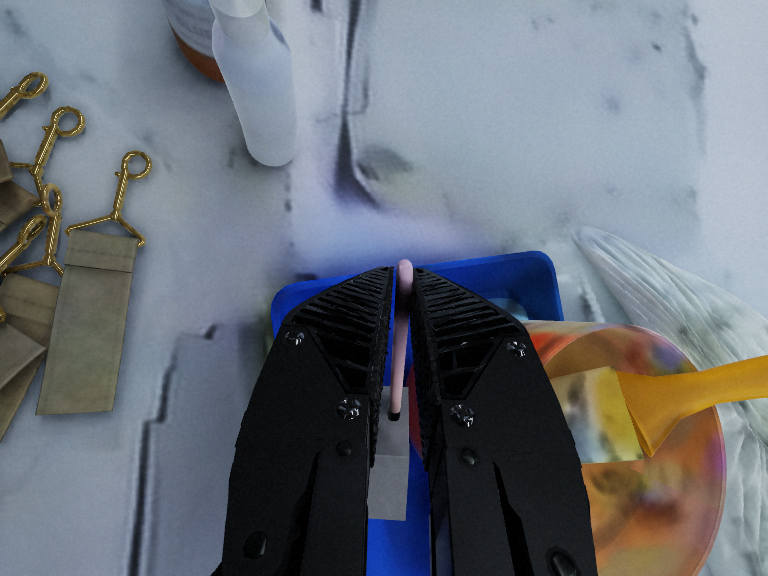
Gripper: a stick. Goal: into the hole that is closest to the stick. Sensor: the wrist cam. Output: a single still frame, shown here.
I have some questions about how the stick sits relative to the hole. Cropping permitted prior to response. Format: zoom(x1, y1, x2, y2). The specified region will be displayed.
zoom(320, 310, 450, 440)
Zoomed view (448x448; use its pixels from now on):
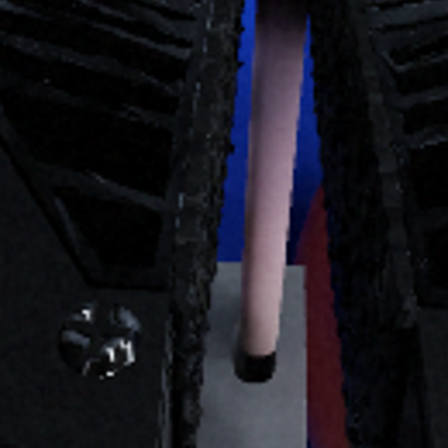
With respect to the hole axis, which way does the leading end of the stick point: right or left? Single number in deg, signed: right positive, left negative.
-1
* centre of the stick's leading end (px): [258, 324]
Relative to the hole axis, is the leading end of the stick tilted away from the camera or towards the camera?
away
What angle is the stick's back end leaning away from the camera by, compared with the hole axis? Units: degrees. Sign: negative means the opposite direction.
-12
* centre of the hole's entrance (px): [254, 348]
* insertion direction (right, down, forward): [0.00, 0.89, 0.46]
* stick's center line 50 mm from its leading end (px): [274, 99]
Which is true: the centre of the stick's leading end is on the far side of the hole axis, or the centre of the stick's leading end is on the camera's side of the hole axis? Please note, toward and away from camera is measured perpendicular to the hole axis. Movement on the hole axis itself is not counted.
far side
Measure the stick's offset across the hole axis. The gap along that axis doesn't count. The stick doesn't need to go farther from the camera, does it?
No, it doesn't.
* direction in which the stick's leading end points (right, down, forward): [-0.02, 0.78, 0.63]
